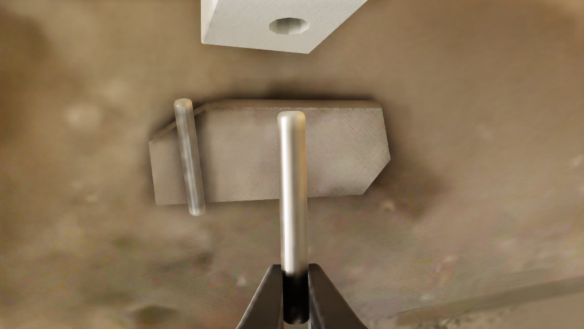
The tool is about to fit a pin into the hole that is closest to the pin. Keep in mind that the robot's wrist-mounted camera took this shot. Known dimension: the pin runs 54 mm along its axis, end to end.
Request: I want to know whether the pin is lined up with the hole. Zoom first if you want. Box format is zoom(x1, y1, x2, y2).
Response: zoom(150, 0, 470, 320)
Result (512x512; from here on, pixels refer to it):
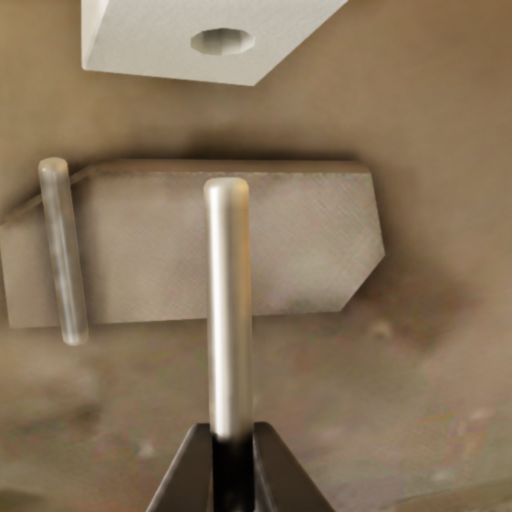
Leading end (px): (225, 178)
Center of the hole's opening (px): (222, 42)
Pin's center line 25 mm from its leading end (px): (229, 336)
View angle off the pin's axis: 86°
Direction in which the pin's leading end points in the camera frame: [-0.02, -1.00, -0.06]
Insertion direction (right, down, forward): [-0.02, -1.00, 0.07]
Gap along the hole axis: 22.8 mm
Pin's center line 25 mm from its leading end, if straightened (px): (229, 338)
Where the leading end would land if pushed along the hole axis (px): (222, 37)
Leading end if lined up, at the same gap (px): (225, 180)
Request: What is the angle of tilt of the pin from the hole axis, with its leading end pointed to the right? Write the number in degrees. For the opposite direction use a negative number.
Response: 0
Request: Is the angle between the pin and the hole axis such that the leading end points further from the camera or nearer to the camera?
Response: Nearer
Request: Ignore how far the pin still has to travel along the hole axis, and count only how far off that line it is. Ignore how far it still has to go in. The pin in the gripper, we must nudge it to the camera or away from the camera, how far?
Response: Away from the camera, 1.8 mm.
